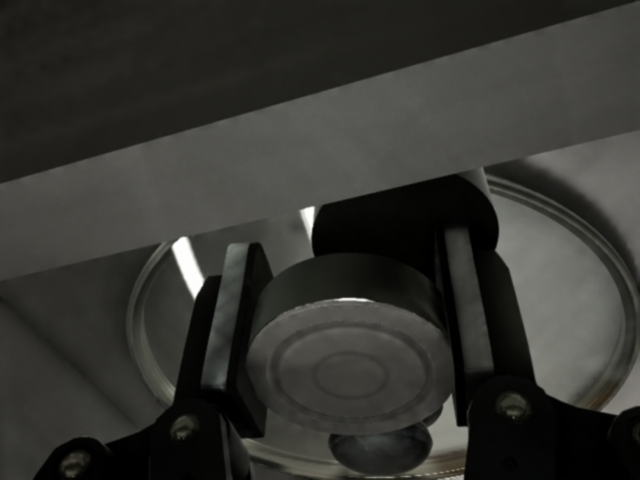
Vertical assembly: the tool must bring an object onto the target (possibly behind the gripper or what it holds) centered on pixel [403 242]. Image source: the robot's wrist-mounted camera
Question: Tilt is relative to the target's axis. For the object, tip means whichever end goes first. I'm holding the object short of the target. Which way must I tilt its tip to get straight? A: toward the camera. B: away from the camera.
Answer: A

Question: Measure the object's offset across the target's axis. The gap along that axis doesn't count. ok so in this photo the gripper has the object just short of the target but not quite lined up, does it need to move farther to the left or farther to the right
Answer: farther to the right

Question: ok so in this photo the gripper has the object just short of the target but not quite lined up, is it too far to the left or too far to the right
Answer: too far to the left

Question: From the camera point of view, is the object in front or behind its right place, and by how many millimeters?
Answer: Behind, 8 mm

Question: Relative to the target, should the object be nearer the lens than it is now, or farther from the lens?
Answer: Nearer

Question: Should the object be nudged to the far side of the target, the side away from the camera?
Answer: No
